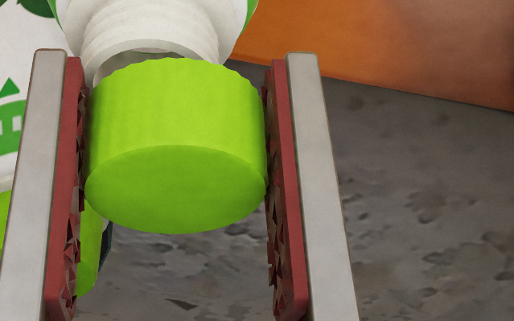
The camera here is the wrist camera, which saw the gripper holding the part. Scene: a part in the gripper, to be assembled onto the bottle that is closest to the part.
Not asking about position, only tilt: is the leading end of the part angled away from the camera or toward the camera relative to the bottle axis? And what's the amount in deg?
toward, 5°
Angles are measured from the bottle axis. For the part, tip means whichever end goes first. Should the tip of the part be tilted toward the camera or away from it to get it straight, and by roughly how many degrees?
Away from the camera, 5°
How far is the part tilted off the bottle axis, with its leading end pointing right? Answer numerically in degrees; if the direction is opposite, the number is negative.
-1
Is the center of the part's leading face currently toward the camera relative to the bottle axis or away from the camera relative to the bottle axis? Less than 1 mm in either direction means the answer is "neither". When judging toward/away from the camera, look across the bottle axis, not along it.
neither
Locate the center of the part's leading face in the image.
[174, 113]
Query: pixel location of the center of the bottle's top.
[148, 87]
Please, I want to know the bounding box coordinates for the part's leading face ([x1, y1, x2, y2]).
[86, 57, 262, 160]
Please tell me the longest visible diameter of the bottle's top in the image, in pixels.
134 px
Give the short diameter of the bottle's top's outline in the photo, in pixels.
91 px
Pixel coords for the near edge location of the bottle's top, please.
[149, 38]
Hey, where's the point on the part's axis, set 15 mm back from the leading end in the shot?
[175, 188]
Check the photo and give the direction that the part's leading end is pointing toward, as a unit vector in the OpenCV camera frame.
[-0.01, -0.78, 0.63]
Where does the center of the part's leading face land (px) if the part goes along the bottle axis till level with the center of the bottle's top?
[174, 87]
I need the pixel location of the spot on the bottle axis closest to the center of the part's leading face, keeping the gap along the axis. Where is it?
[147, 114]
